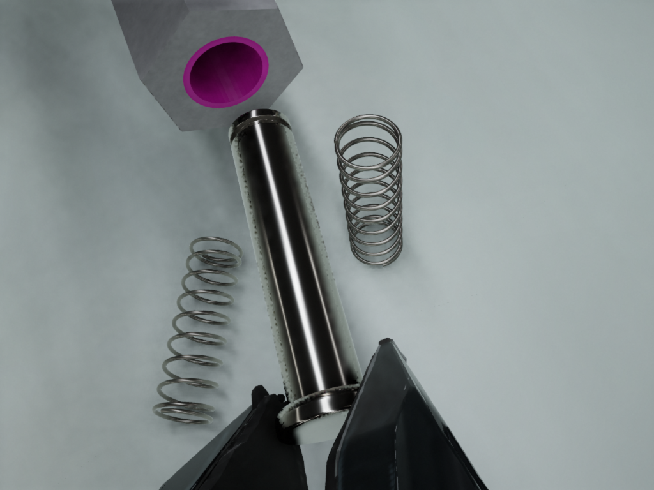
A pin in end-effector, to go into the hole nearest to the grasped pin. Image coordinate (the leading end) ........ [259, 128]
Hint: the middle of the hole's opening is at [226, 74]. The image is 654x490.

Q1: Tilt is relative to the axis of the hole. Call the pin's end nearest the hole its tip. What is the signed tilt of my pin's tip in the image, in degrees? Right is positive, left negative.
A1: 9°

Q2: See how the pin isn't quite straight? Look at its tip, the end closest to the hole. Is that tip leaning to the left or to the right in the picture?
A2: Right

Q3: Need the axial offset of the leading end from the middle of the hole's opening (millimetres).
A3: 20.4 mm

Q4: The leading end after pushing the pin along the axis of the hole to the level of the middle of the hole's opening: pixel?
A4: [226, 60]

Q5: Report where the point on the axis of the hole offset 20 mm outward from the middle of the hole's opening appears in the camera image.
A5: [257, 140]

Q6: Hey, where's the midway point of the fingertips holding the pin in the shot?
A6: [328, 378]

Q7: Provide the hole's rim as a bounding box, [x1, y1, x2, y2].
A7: [189, 42, 262, 103]

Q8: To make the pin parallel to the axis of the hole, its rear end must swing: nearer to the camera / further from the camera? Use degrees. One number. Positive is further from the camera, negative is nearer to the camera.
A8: 0

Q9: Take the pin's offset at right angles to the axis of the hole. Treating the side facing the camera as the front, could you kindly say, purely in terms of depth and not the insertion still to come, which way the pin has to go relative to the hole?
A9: Toward the back

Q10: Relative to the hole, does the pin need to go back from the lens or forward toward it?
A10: Back from the lens, 3.3 mm.

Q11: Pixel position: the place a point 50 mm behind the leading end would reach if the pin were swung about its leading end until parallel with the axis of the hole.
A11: [367, 356]

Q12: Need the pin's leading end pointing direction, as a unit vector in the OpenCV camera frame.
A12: [-0.24, -0.84, 0.48]

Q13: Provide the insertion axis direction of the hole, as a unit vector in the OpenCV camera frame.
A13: [-0.38, -0.79, 0.48]
